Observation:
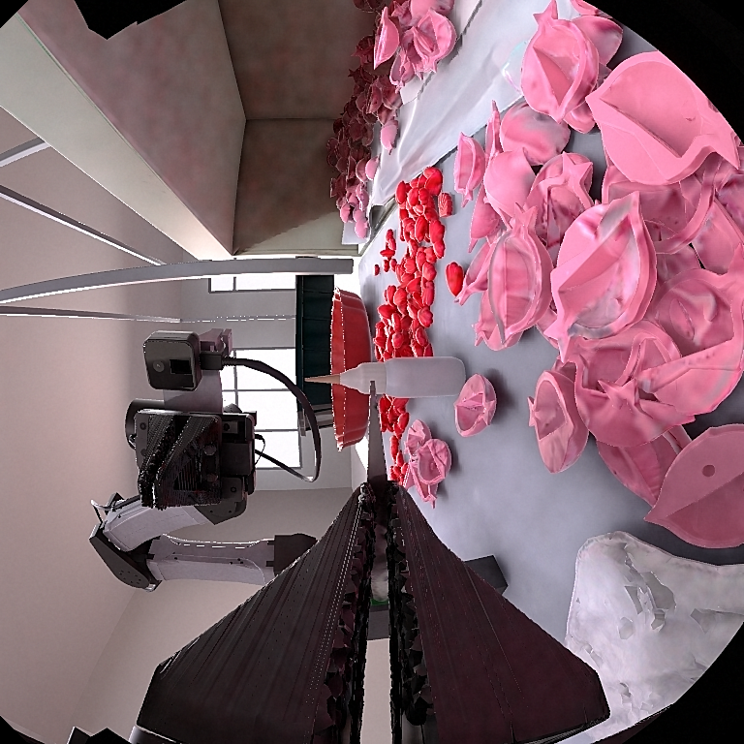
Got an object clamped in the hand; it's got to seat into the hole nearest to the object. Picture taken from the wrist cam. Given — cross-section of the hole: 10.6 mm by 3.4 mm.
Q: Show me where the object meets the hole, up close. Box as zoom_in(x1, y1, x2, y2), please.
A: zoom_in(320, 530, 420, 630)
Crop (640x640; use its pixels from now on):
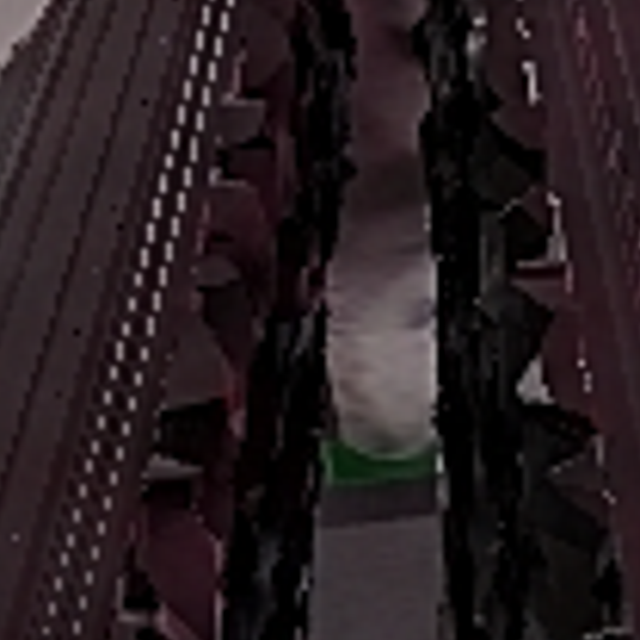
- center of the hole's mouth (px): (403, 454)
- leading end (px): (403, 445)
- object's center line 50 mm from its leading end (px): (386, 118)
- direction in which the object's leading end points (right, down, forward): [0.04, 0.86, 0.51]
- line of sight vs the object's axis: 22°
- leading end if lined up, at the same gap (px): (404, 445)
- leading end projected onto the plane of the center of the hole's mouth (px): (401, 454)
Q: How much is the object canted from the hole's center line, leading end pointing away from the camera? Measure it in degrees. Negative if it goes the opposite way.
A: 6
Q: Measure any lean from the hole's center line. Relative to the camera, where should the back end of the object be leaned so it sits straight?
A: Away from the camera
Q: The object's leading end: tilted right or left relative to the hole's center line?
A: right
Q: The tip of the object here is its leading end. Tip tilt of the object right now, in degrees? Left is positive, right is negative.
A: -5°
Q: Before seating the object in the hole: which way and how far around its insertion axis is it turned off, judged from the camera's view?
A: clockwise 9°
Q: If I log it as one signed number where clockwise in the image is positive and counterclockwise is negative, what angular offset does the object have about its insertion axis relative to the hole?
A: 9°
